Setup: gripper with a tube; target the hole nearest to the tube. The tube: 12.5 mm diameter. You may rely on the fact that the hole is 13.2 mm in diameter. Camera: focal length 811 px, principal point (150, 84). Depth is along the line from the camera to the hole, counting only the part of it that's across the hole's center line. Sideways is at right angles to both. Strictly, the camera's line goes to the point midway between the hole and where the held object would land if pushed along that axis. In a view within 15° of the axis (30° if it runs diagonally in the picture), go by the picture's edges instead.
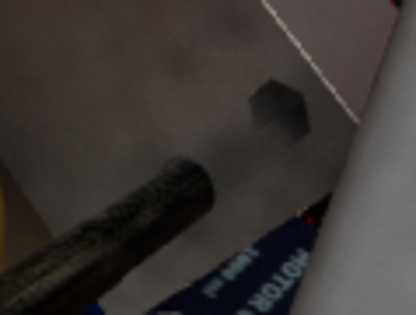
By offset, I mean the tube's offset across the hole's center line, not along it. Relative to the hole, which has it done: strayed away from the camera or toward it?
toward
